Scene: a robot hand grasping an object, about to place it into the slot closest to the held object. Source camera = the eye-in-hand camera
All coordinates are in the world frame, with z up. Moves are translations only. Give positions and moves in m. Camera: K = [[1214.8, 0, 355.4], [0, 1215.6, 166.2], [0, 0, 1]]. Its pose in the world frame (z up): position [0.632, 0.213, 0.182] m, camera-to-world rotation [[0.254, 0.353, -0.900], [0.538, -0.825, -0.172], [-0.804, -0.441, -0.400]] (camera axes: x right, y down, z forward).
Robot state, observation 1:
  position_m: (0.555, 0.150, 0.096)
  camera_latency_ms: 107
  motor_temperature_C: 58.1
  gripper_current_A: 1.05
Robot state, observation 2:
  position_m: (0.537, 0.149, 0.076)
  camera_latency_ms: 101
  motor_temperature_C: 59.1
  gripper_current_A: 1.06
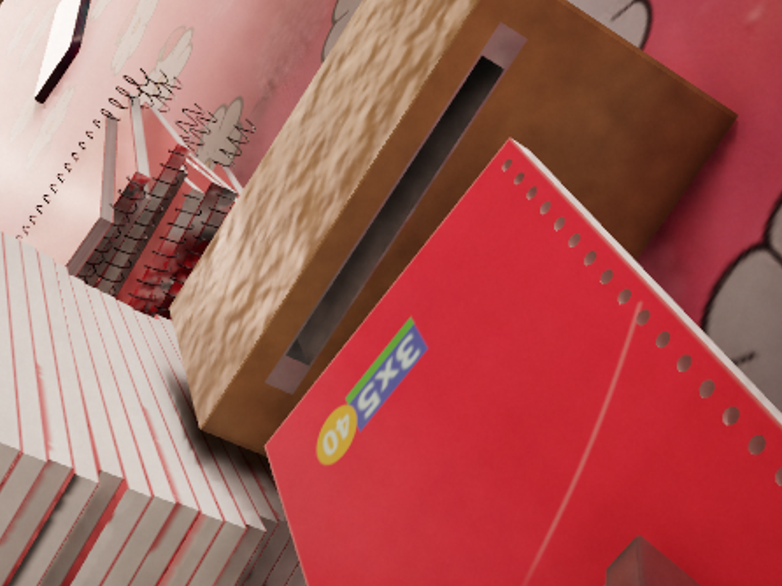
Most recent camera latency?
101 ms
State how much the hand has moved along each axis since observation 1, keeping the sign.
(-0.018, -0.001, -0.020)
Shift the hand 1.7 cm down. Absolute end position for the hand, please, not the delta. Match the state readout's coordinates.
(0.537, 0.149, 0.059)
